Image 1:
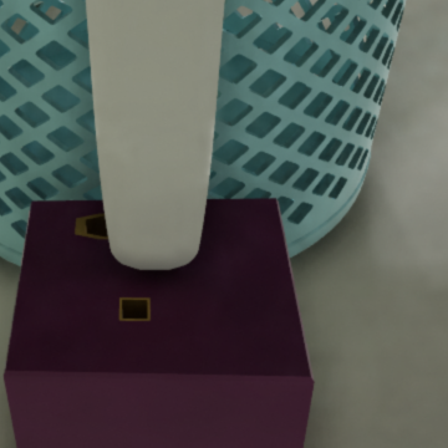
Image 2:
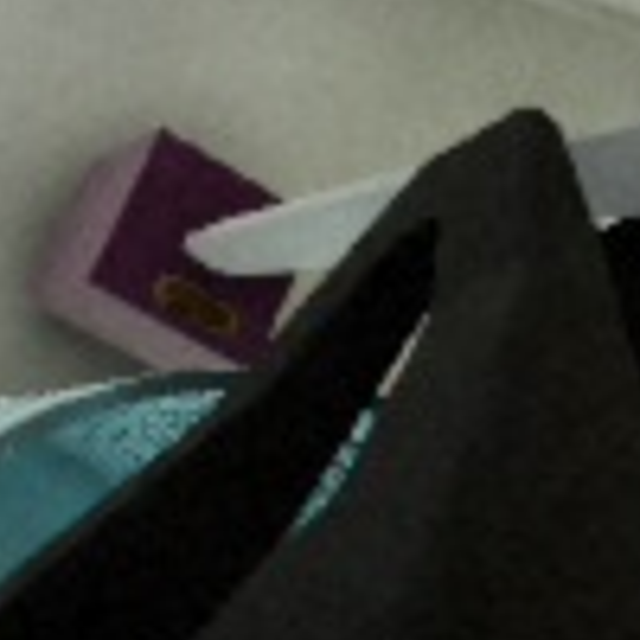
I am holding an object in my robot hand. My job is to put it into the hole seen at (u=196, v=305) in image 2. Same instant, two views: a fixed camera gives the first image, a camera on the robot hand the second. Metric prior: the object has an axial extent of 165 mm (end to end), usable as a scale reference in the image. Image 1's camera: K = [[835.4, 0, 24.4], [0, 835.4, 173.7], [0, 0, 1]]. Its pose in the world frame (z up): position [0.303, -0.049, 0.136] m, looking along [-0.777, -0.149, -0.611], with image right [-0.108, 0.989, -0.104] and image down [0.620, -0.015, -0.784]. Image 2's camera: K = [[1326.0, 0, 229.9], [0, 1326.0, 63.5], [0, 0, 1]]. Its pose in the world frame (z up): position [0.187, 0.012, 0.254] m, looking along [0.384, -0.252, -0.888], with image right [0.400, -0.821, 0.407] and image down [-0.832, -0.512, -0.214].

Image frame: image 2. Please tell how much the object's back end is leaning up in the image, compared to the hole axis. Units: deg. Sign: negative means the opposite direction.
-0.7
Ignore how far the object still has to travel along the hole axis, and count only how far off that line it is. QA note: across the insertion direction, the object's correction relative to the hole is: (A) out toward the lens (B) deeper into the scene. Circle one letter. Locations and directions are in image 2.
A
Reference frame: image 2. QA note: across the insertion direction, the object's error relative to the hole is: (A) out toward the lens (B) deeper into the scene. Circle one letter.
B
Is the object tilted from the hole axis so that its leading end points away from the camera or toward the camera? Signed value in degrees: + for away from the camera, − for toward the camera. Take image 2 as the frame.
0.4
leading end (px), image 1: [154, 264]
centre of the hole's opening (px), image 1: [135, 225]
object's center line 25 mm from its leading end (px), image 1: [151, 63]
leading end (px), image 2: [205, 256]
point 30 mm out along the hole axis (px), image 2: [287, 292]
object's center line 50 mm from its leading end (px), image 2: [372, 224]
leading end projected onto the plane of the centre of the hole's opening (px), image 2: [203, 256]
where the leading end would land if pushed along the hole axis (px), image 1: [154, 268]
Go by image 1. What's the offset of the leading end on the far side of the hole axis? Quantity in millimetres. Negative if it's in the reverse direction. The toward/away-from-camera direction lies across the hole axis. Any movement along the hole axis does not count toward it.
-7
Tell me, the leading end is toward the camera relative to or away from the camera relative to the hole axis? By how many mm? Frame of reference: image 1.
toward, 7 mm
